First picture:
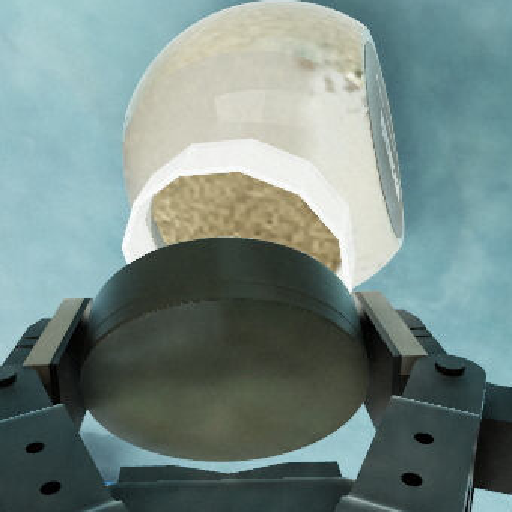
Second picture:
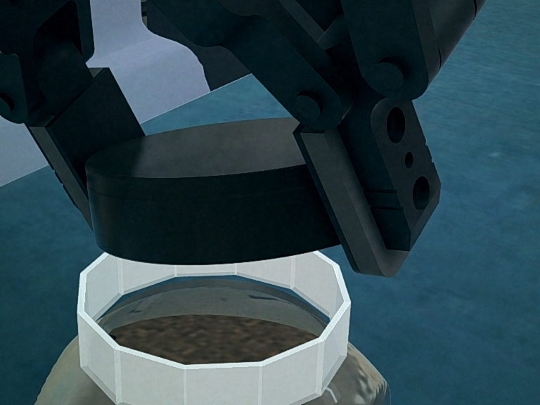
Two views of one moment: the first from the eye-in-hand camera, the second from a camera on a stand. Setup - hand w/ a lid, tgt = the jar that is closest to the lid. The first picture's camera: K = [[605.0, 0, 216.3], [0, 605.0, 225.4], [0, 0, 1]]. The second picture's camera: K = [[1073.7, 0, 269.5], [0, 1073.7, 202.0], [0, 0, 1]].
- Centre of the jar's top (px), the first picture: [232, 268]
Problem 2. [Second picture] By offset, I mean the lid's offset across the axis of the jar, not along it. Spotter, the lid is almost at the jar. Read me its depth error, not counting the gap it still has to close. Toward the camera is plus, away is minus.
-9.1 mm
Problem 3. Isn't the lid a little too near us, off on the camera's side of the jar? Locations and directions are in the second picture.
No
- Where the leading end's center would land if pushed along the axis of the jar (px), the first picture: [233, 302]
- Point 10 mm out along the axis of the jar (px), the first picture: [223, 294]
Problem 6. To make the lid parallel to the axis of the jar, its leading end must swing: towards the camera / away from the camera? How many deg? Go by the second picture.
Away, 15°
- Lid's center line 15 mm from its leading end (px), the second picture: [238, 152]
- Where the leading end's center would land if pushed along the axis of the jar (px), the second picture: [244, 265]
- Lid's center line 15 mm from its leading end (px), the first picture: [224, 386]
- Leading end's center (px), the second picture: [246, 220]
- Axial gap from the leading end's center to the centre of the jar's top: 11.3 mm
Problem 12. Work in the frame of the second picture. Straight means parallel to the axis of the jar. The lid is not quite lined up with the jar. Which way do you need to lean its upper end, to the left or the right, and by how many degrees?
To the right, 7°
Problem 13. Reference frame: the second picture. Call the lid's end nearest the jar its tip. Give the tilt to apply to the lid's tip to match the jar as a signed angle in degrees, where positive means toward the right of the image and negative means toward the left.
-7°
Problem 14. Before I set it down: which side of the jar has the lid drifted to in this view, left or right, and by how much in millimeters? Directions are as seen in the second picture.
Right, 6.7 millimeters
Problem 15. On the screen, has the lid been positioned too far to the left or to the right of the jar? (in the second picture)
It has been positioned too far to the right.
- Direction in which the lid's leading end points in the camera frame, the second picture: [0.10, 0.97, 0.23]
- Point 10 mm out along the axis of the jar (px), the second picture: [213, 246]
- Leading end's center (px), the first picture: [223, 333]
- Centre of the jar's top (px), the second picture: [213, 287]
